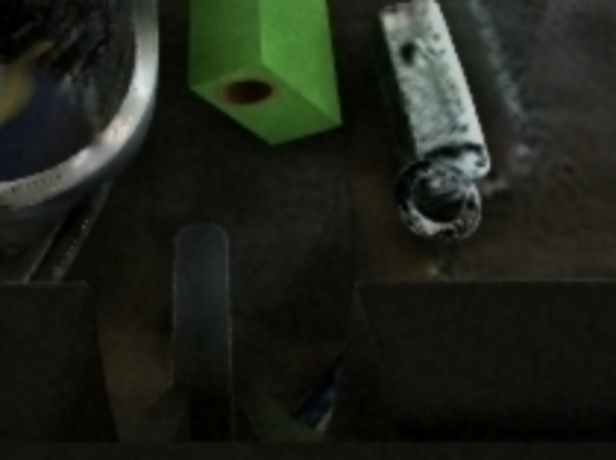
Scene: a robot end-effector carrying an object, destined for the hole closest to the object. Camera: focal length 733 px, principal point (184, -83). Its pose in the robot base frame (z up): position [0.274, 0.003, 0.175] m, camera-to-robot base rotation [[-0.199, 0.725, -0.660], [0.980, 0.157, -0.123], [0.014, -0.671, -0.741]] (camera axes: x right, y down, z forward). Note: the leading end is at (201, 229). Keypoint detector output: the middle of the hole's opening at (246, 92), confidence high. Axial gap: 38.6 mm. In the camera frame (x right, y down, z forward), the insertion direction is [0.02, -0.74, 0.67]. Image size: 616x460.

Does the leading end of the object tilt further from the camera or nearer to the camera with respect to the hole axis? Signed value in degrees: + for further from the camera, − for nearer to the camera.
-2
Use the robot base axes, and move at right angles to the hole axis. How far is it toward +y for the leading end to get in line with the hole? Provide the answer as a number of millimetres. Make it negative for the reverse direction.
11.7
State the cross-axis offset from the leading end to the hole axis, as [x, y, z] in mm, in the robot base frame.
[-2.1, 11.7, -8.8]
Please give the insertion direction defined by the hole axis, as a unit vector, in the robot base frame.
[-0.98, -0.18, 0.00]
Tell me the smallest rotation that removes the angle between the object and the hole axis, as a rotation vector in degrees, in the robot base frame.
[0, -2, -1]
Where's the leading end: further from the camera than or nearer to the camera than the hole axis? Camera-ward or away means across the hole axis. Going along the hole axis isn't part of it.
nearer
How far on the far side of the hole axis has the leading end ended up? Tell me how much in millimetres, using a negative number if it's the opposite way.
-9.5
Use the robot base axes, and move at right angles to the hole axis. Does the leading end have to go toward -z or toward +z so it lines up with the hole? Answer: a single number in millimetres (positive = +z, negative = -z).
-8.8
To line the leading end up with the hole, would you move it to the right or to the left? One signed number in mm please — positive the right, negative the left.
11.3
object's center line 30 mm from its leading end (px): (201, 391)
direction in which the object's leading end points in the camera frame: [0.01, -0.76, 0.64]
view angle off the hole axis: 61°
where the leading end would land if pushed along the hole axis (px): (202, 73)
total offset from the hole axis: 14.8 mm
